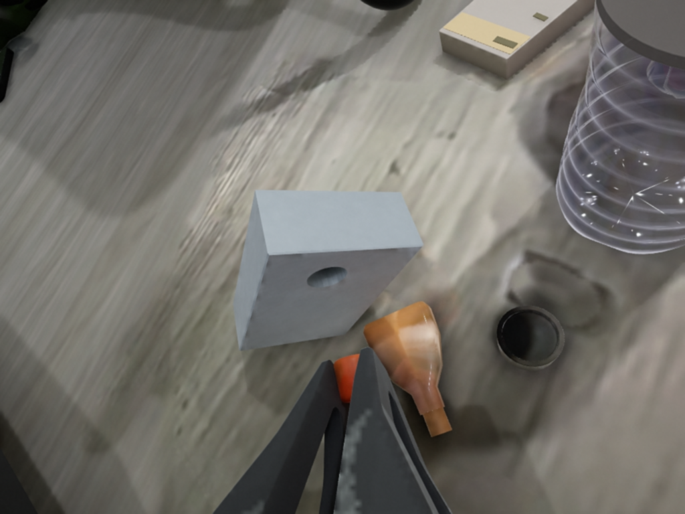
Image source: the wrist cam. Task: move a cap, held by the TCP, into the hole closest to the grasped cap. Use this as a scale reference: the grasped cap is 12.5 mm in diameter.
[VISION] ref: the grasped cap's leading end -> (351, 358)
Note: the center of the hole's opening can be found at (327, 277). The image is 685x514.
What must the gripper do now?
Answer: Tilt the cap's back end 4° right and 3° closer to the camera, pivoting on its leading end. Move the cap 8 mm closer to the camera. Then guide it straight in.
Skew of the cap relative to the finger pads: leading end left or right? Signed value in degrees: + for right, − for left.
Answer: 2
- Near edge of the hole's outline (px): (324, 268)
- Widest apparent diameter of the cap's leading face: 37 px
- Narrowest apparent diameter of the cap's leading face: 7 px
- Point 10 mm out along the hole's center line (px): (334, 303)
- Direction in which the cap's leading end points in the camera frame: [-0.20, -0.88, 0.43]
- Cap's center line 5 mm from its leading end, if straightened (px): (355, 372)
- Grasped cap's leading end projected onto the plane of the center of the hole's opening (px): (330, 285)
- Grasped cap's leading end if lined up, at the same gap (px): (348, 353)
